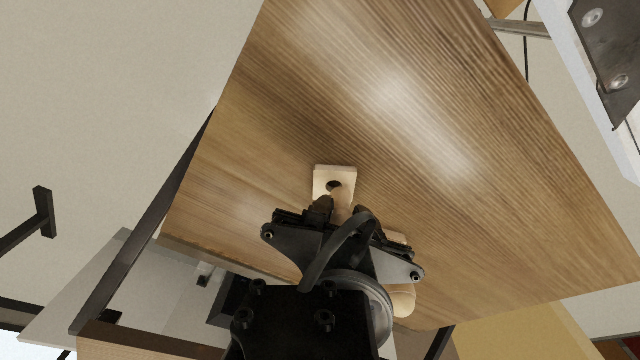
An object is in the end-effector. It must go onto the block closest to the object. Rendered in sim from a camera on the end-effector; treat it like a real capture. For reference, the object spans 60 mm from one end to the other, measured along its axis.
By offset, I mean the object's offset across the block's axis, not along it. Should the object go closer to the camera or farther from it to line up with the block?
Closer
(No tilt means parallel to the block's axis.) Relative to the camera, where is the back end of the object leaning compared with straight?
Toward the camera
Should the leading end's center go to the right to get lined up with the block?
No
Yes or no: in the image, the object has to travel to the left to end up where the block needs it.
Yes
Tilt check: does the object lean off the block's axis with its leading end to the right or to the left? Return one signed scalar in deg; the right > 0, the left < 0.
1
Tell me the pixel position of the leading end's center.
(340, 197)
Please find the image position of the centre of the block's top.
(333, 186)
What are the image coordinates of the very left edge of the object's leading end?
(328, 197)
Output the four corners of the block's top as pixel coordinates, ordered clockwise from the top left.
(312, 169), (357, 172), (351, 202), (312, 199)
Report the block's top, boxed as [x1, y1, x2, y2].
[312, 169, 357, 202]
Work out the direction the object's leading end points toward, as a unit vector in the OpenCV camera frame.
[0.09, -0.27, 0.96]
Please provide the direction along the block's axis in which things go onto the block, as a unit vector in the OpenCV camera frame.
[0.06, -0.64, 0.77]
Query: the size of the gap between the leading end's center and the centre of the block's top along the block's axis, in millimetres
9.7 mm
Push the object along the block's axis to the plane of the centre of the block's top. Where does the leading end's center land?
(340, 191)
